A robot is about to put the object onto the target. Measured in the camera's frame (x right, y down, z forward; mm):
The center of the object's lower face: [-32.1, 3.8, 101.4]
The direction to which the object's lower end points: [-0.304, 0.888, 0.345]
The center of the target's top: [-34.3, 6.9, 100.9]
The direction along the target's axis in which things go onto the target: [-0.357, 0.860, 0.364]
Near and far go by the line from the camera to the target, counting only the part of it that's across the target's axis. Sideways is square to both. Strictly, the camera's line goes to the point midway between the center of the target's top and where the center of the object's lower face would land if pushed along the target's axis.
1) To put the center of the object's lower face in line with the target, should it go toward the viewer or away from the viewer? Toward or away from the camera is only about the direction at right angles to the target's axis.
toward
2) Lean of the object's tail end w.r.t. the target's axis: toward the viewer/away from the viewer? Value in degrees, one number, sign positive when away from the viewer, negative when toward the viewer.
2
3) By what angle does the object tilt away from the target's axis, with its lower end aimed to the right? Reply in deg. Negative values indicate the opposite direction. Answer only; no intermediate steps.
3
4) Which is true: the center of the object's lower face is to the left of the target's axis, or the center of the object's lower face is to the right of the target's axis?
right
